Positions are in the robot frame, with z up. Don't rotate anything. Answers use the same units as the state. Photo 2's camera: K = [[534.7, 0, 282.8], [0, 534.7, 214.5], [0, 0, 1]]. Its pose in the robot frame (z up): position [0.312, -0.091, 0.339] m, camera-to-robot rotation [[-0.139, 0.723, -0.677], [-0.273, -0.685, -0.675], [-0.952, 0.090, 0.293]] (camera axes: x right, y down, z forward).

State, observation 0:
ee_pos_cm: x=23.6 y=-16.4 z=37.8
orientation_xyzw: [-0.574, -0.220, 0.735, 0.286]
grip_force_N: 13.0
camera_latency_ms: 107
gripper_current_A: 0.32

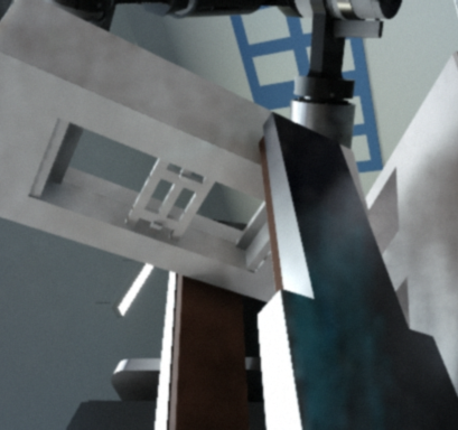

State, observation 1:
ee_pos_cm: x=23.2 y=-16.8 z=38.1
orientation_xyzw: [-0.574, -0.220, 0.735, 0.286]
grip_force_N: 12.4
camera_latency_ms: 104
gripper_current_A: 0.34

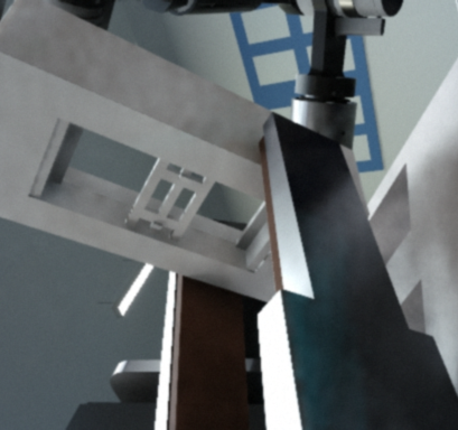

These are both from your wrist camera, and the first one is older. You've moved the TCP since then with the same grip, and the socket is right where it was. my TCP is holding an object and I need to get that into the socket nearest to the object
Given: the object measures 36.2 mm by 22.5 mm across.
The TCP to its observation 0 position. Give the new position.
x=23.6 y=-16.4 z=37.8

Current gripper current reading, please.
0.34 A

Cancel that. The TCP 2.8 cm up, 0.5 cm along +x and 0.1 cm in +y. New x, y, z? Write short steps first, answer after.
Now at x=23.2 y=-16.8 z=38.1
Move by x=0.5 y=0.1 z=2.8
x: 23.2 + 0.5 = 23.7
y: -16.8 + 0.1 = -16.7
z: 38.1 + 2.8 = 40.9
Answer: x=23.7 y=-16.7 z=40.9
